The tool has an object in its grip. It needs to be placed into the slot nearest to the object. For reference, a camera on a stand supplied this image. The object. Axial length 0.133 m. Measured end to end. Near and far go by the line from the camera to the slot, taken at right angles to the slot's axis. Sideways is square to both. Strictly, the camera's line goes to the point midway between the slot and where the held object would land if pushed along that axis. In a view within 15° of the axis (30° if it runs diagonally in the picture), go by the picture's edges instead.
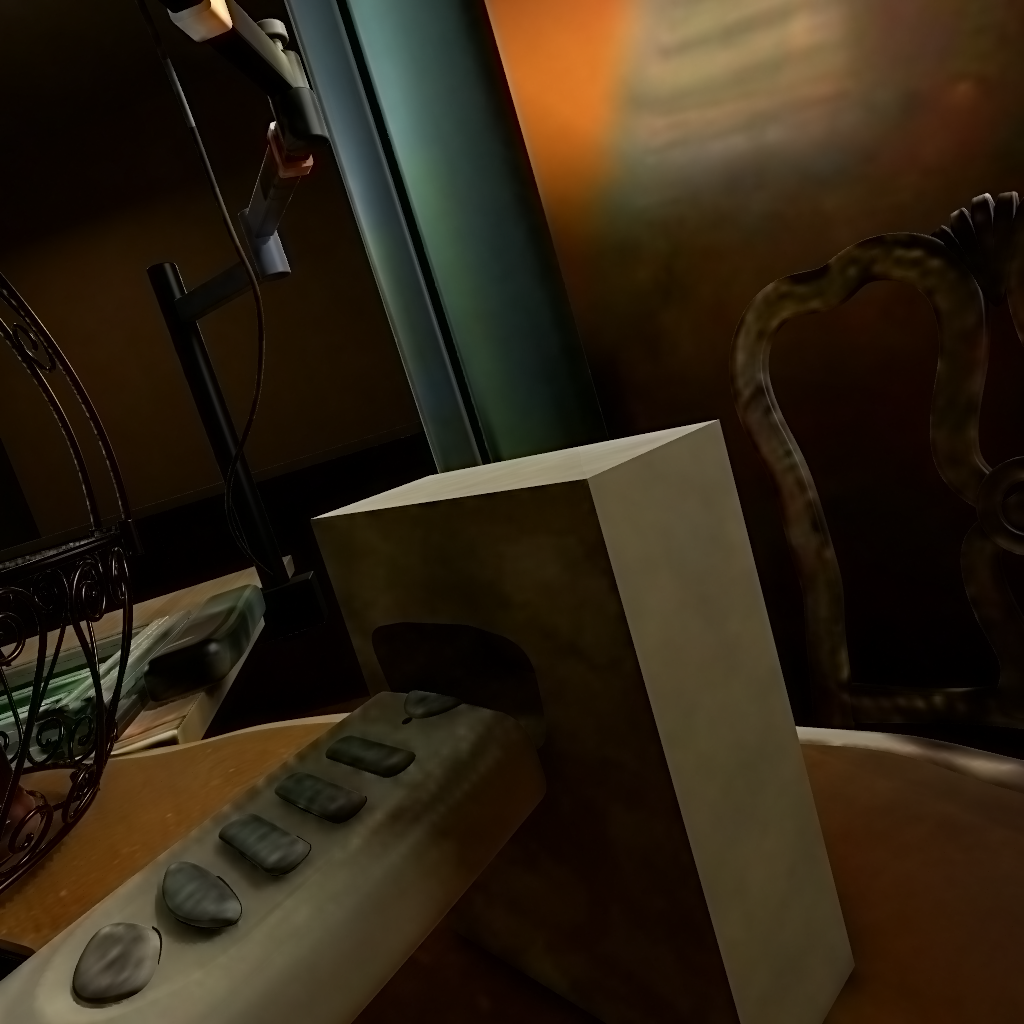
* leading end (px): [460, 736]
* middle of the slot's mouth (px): [451, 683]
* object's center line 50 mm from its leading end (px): [235, 946]
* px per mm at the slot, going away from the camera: 2.6
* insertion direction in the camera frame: [0.70, -0.32, 0.64]
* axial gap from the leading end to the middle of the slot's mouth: 1.9 mm
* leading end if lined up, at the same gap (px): [443, 688]
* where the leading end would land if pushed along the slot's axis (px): [467, 731]
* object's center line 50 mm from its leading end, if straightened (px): [213, 904]

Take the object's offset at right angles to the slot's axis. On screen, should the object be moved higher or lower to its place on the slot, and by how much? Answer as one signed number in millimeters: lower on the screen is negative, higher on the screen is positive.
+9.4 mm

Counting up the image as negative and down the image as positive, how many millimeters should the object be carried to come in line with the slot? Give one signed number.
-9.4 mm

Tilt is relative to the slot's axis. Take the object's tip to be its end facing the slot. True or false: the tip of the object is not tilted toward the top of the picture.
False

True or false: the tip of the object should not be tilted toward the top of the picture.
True
